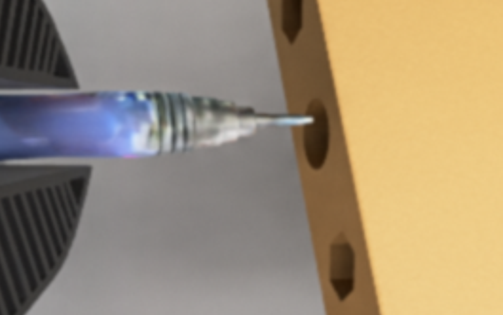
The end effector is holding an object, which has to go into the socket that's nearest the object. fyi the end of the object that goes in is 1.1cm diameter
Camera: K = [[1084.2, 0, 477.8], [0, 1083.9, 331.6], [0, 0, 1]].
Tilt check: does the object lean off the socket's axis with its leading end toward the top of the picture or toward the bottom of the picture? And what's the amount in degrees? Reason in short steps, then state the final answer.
Leading end at [313, 119]
50 mm back along its center line: [16, 126]
If it were straight, that would be at [17, 109]
The difference has a component of 17.2 px toward the bottom of the picture
At about 6.31 px/mm, that's 17.2 / 6.31 = 2.7 mm
Its rear end leans asin(2.7 / 50) = 3° that way, so its leading end points toward the top of the picture
Answer: 3° up
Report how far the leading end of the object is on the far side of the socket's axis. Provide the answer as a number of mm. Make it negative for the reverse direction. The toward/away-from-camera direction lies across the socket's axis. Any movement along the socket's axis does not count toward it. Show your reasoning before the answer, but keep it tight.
Leading end at [313, 119], socket at [315, 134]
Gap along the axis ≈ 3.4 mm
Pushed straight in, it lands at [330, 119]
Its miss has a component of 14.5 px nearer to the camera
Scale that way ≈ 2.0 px/mm
Offset = 14.5 / 2.0 = 7.2 mm
Answer: -7.2
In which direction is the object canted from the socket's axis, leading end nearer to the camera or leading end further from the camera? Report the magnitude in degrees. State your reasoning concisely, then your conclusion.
If it were straight, the object would be seen about 69° from end-on
It's seen about 74° from end-on
Its rear end leans 74 - 69 = 5° further from the camera, so its leading end points nearer to the camera
Answer: 5° nearer
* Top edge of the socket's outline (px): [315, 97]
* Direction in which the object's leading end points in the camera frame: [0.91, -0.11, 0.41]
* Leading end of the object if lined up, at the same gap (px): [299, 133]
